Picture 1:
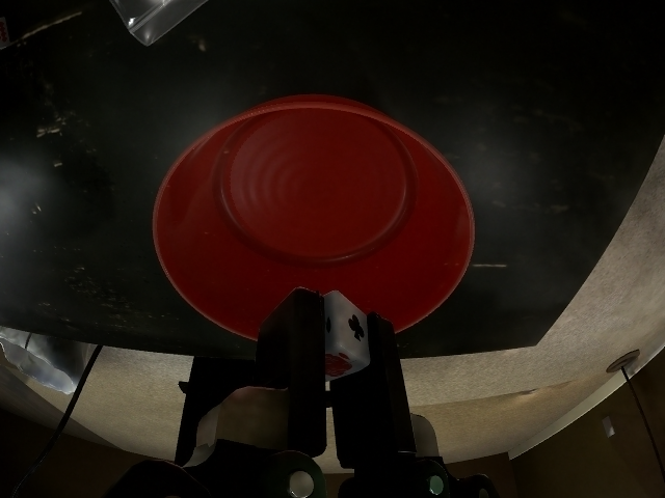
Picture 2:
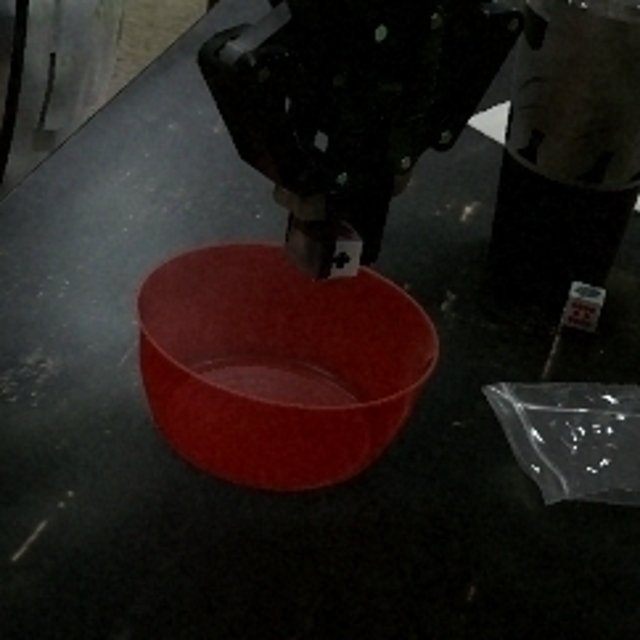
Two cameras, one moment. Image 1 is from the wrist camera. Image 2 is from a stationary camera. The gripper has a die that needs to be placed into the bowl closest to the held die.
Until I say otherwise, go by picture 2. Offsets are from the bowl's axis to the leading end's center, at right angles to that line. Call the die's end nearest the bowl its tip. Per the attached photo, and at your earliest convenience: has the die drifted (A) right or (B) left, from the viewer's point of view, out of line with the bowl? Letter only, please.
A

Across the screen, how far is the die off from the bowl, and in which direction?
11.7 mm to the right

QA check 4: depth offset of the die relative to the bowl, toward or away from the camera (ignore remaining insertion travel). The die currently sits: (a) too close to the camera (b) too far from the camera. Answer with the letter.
a

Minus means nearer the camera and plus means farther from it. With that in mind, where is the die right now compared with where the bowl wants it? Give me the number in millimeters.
-8.0 mm
